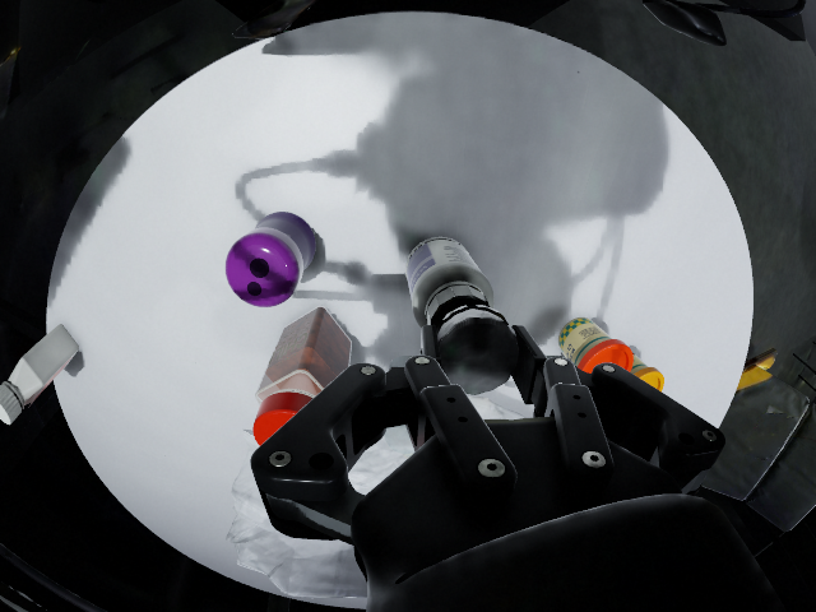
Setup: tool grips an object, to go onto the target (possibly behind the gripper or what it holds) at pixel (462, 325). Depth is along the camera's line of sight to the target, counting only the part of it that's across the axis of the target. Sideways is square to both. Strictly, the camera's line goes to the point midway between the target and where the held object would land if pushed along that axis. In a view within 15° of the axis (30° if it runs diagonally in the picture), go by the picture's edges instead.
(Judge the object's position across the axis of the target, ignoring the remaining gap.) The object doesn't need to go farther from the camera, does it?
No, it doesn't.
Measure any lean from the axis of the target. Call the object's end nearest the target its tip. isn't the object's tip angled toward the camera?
no
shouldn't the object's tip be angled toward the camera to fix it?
yes
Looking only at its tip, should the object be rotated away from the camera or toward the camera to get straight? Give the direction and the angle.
Toward the camera, 10.6°
